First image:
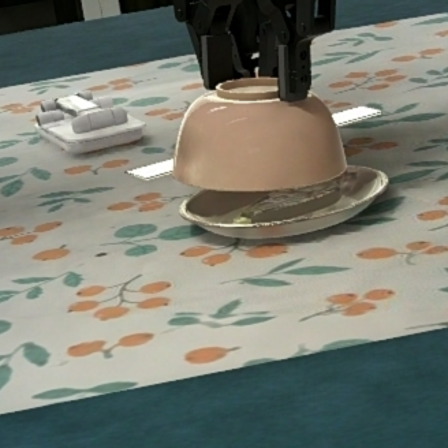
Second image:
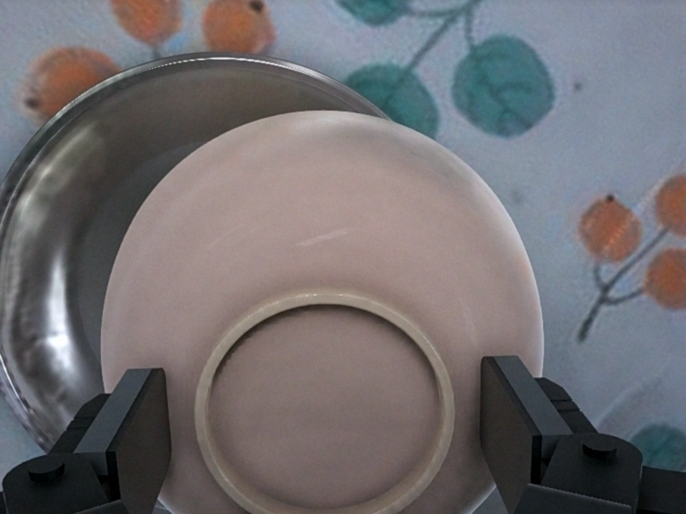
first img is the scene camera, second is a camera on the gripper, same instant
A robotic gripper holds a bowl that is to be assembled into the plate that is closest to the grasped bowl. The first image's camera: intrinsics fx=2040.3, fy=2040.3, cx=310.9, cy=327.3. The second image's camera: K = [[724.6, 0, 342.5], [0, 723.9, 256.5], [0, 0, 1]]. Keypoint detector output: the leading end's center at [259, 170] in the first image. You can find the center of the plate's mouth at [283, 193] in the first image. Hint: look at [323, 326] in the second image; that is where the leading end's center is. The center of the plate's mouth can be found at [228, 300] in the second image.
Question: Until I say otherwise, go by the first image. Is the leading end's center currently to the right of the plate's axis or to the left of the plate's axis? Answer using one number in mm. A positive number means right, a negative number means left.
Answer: -13.9
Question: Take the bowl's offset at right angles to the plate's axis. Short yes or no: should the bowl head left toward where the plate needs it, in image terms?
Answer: No
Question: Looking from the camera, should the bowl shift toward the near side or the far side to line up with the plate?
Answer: Near side
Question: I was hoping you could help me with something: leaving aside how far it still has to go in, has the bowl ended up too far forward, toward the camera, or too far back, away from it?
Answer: back
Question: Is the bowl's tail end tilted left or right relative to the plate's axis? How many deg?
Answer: 5.9° right
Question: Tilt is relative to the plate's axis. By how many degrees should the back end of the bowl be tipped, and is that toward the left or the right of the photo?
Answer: 5.9°, toward the left.
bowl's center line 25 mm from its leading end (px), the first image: [257, 134]
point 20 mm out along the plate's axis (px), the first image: [279, 164]
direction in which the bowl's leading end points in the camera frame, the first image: [0.04, 0.95, 0.31]
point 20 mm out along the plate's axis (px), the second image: [223, 315]
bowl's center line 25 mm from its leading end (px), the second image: [324, 357]
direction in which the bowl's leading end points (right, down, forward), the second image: [-0.03, -0.22, 0.97]
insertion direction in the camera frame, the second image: [-0.09, -0.14, 0.99]
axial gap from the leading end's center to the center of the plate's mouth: 12.0 mm
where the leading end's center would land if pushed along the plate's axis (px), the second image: [321, 316]
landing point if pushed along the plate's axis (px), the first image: [262, 187]
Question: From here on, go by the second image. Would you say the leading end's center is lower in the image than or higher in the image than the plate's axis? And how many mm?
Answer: 5.5 mm lower
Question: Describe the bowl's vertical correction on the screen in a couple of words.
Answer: Move it up
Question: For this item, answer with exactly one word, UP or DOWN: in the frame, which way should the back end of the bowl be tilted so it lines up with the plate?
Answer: UP
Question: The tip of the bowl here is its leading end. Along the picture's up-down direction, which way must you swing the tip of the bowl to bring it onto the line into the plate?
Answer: Downward
